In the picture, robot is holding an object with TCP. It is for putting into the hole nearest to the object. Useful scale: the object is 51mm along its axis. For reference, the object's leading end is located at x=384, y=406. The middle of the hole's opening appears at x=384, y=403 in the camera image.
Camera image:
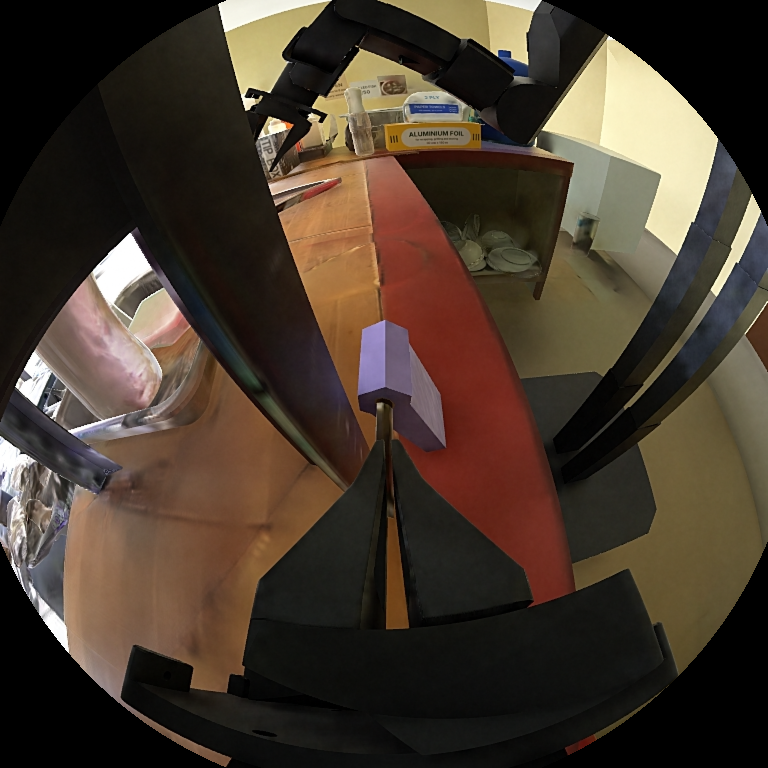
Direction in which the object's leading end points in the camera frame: [0.00, -0.80, 0.60]

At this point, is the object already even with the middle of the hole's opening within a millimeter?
No
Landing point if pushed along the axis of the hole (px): x=384, y=401

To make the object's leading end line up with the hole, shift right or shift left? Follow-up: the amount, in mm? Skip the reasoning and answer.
0 mm

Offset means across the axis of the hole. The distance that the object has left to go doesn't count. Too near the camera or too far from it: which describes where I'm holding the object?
Too near the camera.
